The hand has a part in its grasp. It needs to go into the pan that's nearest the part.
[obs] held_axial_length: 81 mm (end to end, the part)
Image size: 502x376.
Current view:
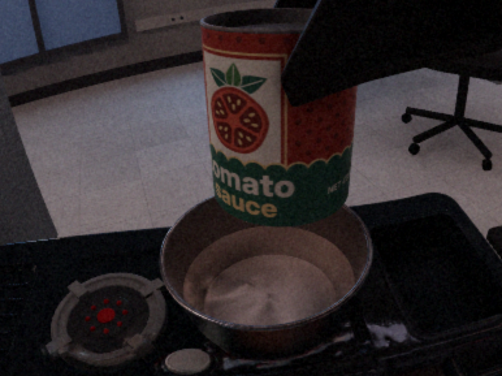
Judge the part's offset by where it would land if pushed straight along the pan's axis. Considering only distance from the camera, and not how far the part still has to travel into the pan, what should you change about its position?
Move it farther from the camera

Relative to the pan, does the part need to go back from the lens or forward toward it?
Back from the lens, 5.4 mm.

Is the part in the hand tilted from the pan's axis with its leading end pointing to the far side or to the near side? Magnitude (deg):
near side, 2°

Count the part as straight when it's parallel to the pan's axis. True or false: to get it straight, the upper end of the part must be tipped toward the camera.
True

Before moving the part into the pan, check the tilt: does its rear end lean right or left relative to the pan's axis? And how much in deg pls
right, 3°

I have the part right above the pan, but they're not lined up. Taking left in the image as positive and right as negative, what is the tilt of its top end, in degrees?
-3°
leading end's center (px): (281, 187)
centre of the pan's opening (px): (264, 243)
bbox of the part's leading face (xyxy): [214, 157, 348, 228]
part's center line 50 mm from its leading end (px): (281, 88)
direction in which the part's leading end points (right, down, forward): [0.01, 0.86, 0.51]
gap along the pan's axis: 39.7 mm
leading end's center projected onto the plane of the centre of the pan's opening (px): (284, 248)
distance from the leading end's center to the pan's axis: 11.9 mm
